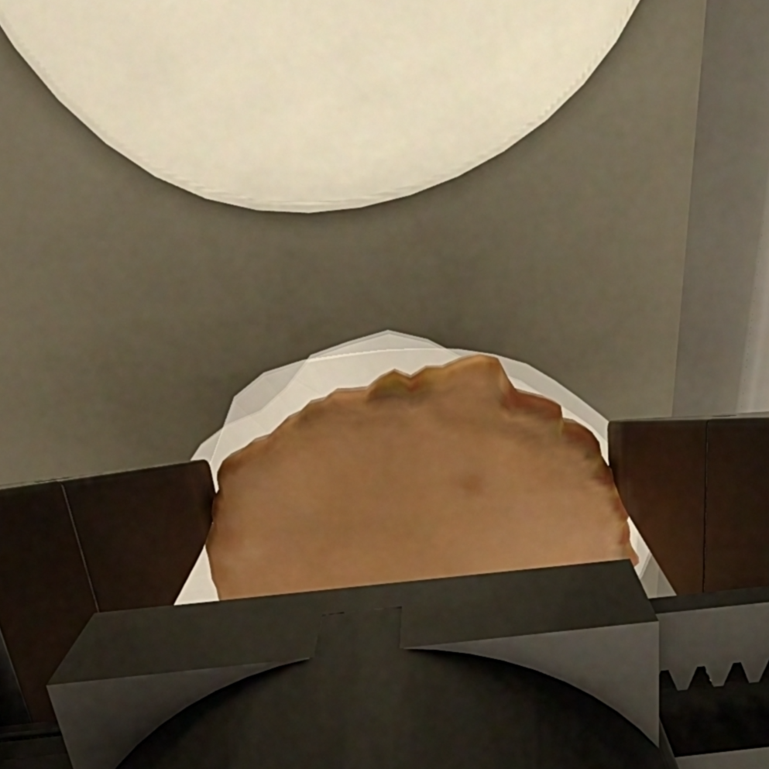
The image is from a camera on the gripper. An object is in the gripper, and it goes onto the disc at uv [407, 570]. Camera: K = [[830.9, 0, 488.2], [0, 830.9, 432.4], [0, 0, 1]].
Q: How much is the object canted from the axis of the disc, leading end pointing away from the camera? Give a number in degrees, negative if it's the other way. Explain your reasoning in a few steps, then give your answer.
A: If it were straight, the object would be seen about 42° from end-on
It's seen about 41° from end-on
Its rear end leans 42 - 41 = 1° nearer to the camera, so its leading end points further from the camera
Final answer: 1
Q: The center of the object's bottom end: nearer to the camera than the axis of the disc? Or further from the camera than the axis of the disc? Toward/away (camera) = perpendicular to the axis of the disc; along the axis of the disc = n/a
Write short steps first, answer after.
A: Leading end at (419, 545), disc at (407, 570)
Gap along the axis ≈ 21.9 mm
Pushed straight on, it lands at (407, 485)
Its miss has a component of 83.5 px nearer to the camera
Scale that way ≈ 3.03 px/mm
Offset = 83.5 / 3.03 = 27.6 mm
Final answer: nearer
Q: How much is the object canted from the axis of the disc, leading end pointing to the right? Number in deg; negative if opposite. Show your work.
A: Leading end at (419, 545)
10 mm back along its center line: (419, 576)
If it were straight, that would be at (424, 576)
The difference has a component of 5.2 px to the left
At about 4.76 px/mm, that's 5.2 / 4.76 = 1.1 mm
Its rear end leans asin(1.1 / 10) = 6° that way, so its leading end points to the right
Final answer: 6
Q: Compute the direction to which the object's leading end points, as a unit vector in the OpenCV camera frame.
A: [-0.08, -0.55, 0.83]
